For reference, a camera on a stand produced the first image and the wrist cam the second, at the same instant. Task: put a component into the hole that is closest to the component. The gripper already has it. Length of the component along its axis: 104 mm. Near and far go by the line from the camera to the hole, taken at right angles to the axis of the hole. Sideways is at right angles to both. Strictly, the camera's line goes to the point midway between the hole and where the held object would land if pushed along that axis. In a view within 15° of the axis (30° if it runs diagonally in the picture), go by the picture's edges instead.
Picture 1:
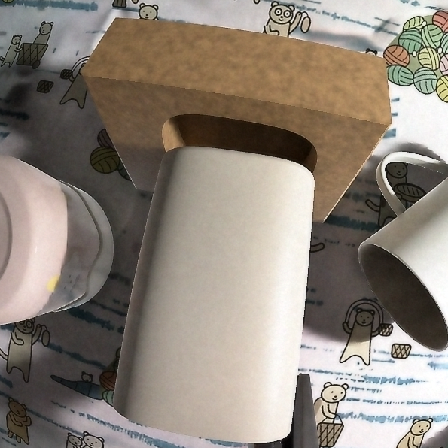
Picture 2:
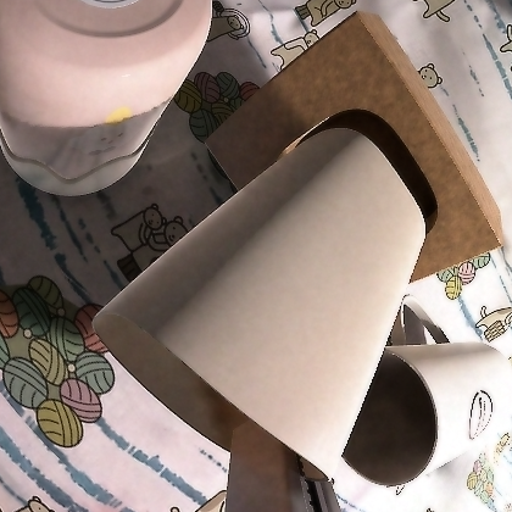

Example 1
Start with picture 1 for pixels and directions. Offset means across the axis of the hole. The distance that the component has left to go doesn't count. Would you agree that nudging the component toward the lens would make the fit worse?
No
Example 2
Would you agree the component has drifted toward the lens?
No
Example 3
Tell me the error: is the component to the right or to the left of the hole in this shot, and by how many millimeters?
To the right, 1.7 millimeters
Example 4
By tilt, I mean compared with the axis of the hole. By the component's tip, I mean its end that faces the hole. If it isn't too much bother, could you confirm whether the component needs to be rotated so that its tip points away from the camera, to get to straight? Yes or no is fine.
Yes
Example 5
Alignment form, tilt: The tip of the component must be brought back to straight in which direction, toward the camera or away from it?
The tip must be brought back 7.1° away from the camera.
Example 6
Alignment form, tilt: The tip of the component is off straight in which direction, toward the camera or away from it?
The tip is off straight by 7.1° toward the camera.
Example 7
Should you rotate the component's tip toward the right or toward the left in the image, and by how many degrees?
Toward the right, 2.6°
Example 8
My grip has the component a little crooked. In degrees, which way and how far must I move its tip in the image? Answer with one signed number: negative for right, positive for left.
-2.6°
